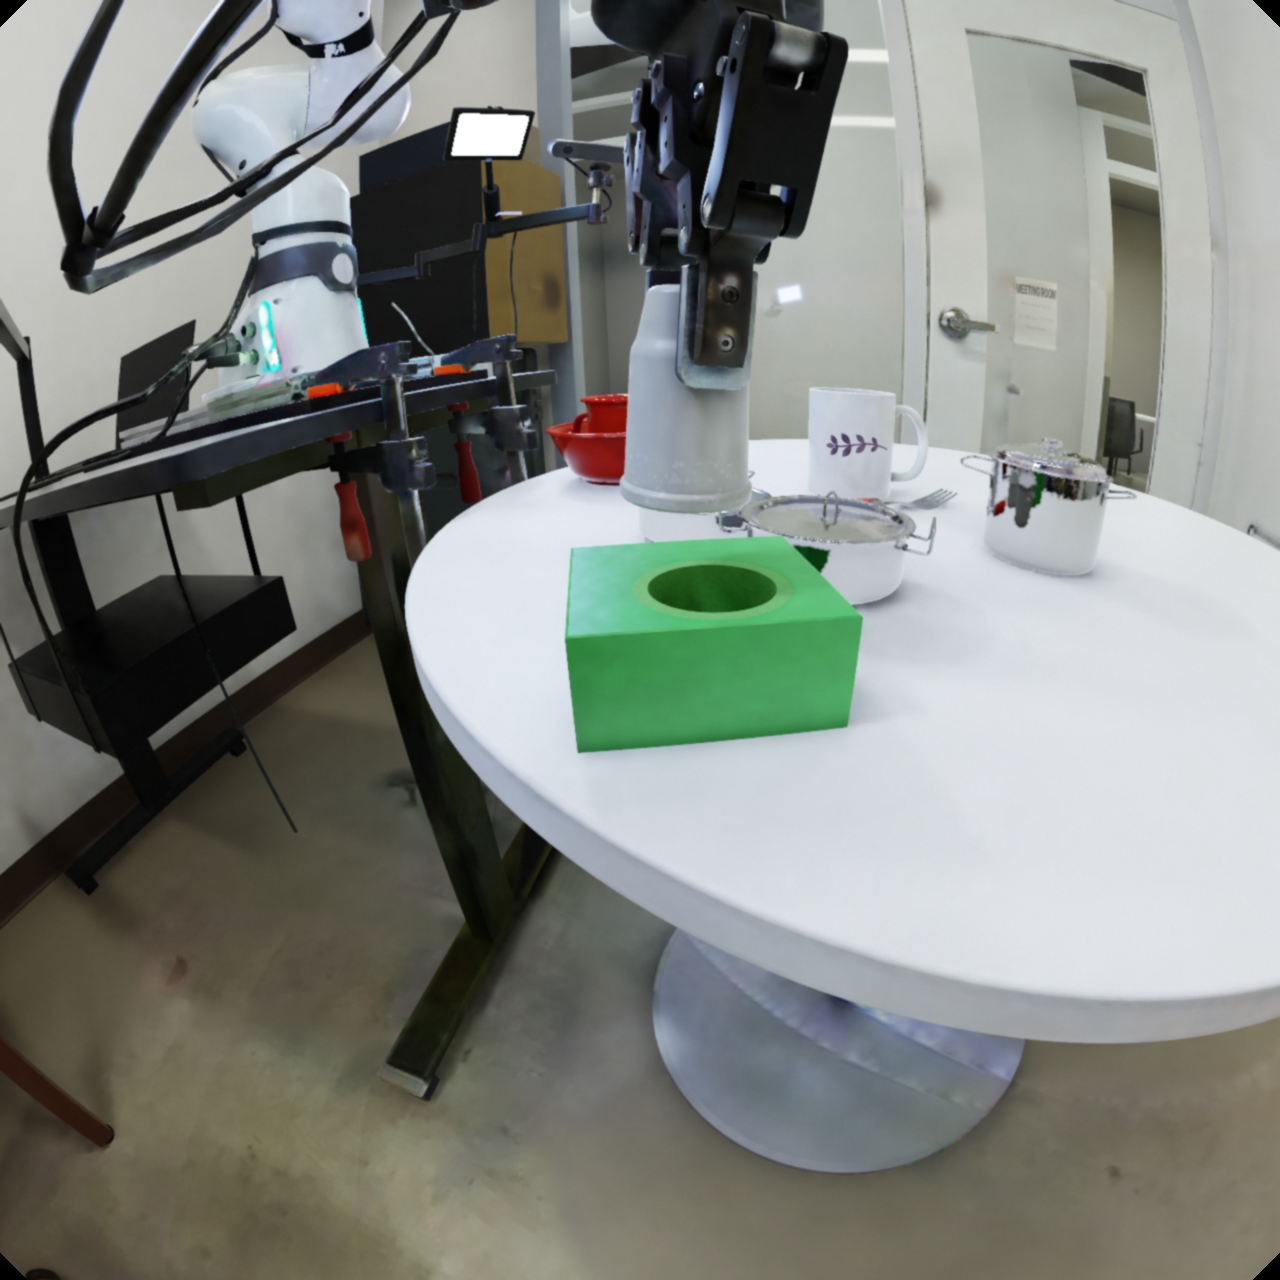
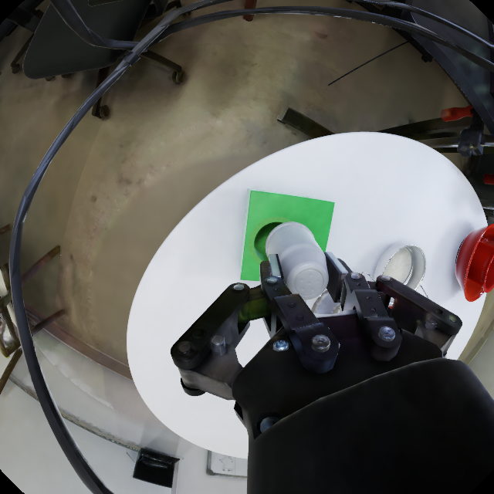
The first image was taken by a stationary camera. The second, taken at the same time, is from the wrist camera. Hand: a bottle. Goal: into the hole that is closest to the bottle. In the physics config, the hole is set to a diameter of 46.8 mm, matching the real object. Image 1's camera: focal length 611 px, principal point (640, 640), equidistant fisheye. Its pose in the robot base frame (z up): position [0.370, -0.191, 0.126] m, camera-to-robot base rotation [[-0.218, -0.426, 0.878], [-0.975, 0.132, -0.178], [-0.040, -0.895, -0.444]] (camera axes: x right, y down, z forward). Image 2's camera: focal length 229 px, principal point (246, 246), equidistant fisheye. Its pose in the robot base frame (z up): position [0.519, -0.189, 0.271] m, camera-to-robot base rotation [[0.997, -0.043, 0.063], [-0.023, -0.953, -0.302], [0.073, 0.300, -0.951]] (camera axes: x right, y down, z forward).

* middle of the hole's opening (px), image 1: (712, 586)
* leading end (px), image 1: (685, 493)
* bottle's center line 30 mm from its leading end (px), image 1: (688, 409)
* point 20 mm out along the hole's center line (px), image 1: (712, 533)
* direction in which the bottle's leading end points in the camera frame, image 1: [0.00, 0.86, 0.51]
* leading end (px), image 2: (290, 246)
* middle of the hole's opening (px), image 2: (276, 243)
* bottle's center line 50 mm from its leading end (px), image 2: (301, 268)
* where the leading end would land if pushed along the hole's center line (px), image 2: (282, 236)
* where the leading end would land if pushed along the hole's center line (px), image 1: (687, 582)

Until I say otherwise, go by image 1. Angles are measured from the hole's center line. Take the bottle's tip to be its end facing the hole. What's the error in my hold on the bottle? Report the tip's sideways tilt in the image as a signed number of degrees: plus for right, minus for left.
-3°

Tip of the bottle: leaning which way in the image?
Left

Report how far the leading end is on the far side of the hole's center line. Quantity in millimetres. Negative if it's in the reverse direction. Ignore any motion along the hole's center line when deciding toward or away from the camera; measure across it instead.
3.8

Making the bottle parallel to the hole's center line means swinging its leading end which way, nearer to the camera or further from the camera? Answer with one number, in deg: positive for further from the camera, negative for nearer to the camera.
-4

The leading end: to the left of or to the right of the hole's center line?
left

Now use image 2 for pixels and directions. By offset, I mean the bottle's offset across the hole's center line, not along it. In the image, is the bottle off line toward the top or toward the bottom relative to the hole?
Toward the top

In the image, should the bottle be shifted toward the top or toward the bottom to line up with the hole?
Toward the bottom
